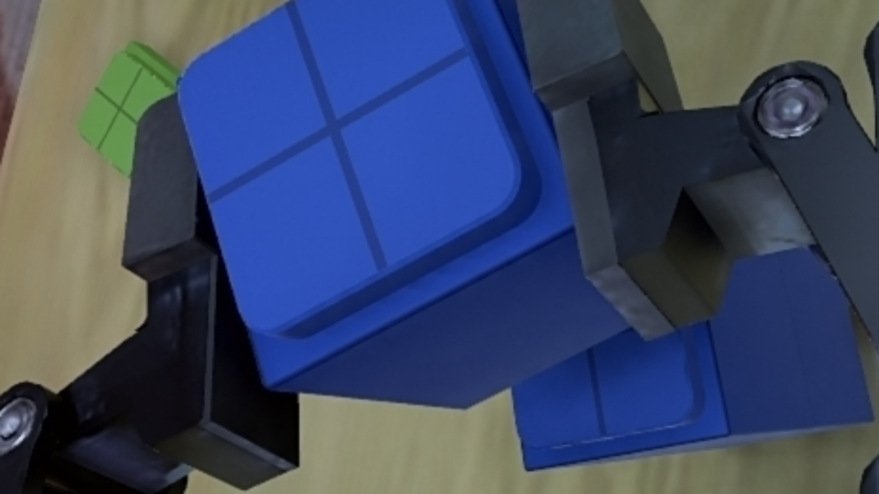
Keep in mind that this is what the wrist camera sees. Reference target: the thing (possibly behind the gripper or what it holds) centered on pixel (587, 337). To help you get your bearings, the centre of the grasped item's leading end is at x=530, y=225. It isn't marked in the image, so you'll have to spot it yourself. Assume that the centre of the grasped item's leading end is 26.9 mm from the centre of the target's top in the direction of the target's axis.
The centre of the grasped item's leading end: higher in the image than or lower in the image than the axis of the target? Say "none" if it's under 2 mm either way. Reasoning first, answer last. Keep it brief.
Leading end at x=530, y=225, target at x=587, y=337
Gap along the axis ≈ 26.9 mm
Pushed straight on, it lands at x=629, y=248
Its miss has a component of 93.9 px toward the top of the picture
Scale that way ≈ 7.47 px/mm
Offset = 93.9 / 7.47 = 12.6 mm
=> higher

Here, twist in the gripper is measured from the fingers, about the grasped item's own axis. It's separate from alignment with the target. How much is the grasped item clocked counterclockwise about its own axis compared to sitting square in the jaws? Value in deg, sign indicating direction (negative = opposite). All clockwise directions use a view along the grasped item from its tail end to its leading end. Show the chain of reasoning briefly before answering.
Across its leading end, its midline runs from x=416, y=286 to x=650, y=161
Square in the fingers, that would run from x=412, y=273 to x=656, y=174
So it's rolled about 6° counterclockwise
=> 6

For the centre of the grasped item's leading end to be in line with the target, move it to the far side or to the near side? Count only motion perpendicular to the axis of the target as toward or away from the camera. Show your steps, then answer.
Leading end at x=530, y=225, target at x=587, y=337
Gap along the axis ≈ 26.9 mm
Pushed straight on, it lands at x=629, y=248
Its miss has a component of 29.1 px to the near side
Scale that way ≈ 6.64 px/mm
Offset = 29.1 / 6.64 = 4.4 mm
=> far side

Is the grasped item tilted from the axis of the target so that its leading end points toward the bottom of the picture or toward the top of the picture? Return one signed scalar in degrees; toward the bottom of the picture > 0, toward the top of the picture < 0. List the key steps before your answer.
Leading end at x=530, y=225
30 mm back along its center line: x=408, y=164
If it were straight, that would be at x=369, y=186
The difference has a component of 26.1 px toward the top of the picture
At about 10.83 px/mm, that's 26.1 / 10.83 = 2.4 mm
Its tail end leans asin(2.4 / 30) = 5° that way, so its leading end points toward the bottom of the picture
=> 5

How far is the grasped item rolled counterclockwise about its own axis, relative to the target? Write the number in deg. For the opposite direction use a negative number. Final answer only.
15

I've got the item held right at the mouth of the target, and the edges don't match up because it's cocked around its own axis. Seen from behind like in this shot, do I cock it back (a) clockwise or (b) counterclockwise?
a

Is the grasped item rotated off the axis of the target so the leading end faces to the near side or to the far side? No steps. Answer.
far side

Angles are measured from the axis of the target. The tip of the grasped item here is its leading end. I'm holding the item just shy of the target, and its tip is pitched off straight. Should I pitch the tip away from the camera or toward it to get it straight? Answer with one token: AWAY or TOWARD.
TOWARD

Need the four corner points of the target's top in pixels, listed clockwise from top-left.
x=490, y=262, x=658, y=217, x=697, y=422, x=517, y=455

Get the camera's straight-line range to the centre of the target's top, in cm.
15.9 cm

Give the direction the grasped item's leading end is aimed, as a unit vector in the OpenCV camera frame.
[0.35, 0.27, 0.89]
